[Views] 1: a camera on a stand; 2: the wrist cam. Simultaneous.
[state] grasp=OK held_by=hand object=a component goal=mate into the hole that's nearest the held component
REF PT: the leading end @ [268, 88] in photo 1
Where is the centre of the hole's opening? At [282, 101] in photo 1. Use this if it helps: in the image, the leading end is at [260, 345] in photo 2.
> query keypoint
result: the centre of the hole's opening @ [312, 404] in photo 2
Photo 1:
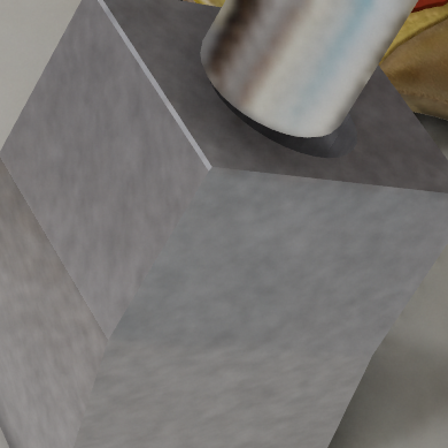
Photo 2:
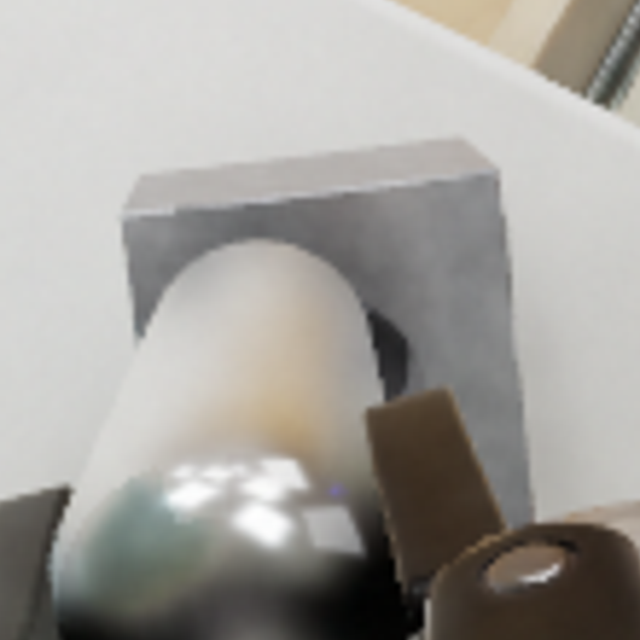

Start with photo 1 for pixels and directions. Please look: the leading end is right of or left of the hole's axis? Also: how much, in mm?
Left, 3.1 mm
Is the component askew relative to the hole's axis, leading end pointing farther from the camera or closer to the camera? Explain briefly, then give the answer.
If it were straight, the component would be seen about 64° from end-on
It's seen about 62° from end-on
Its tail end leans 64 - 62 = 2° closer to the camera, so its leading end points farther from the camera
Answer: Farther
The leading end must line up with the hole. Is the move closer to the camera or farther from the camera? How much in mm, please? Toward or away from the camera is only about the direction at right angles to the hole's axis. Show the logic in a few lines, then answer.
Photo 1: leading end at [268, 88], hole at [282, 101]
Photo 2: leading end at [260, 345], hole at [312, 404]
Let g be the gap along the axis, d the offset away from photo 1's camera, and s the offset to the right in photo 1
s ≈ -3.1 mm
In photo 1 it looks 0.5 mm out along the axis: 0.9 g + 0.44 d = 0.5
In photo 2 it looks -5.1 mm across the axis (right is positive): 0.7 d - 0.71 s = -5.1
Solving: g = 5.7 mm, d = -10.4 mm
Answer: Farther, 10.4 mm
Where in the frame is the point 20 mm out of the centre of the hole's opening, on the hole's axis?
[340, 6]
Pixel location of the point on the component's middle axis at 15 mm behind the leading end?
[311, 16]
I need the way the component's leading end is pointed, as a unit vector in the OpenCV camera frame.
[-0.48, 0.69, 0.55]
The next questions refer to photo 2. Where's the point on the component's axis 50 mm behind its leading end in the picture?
[247, 461]
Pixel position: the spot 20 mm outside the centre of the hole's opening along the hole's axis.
[318, 451]
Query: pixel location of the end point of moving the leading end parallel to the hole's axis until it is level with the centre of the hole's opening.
[260, 335]
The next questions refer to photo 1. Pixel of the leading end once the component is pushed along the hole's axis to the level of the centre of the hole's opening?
[251, 116]
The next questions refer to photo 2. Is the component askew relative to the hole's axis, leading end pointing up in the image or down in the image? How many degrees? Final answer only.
Down, 1 degree
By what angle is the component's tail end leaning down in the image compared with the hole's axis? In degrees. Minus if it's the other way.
-1
